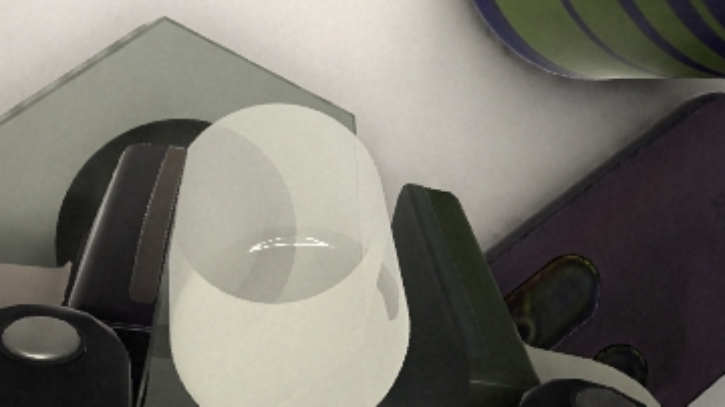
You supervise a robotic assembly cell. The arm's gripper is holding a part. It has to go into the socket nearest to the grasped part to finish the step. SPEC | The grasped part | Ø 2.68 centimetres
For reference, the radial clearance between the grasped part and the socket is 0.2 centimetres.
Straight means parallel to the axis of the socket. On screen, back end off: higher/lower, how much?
Lower, 12°

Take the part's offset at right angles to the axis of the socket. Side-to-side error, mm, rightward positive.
11 mm

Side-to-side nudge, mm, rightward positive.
-11 mm

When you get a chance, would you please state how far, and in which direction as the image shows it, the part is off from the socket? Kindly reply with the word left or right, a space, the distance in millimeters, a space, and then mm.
right 11 mm

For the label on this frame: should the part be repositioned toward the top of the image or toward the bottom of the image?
Bottom

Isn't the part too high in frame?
Yes

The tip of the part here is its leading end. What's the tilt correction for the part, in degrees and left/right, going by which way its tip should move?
12° left

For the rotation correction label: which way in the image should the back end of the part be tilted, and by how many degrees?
Right, 12°
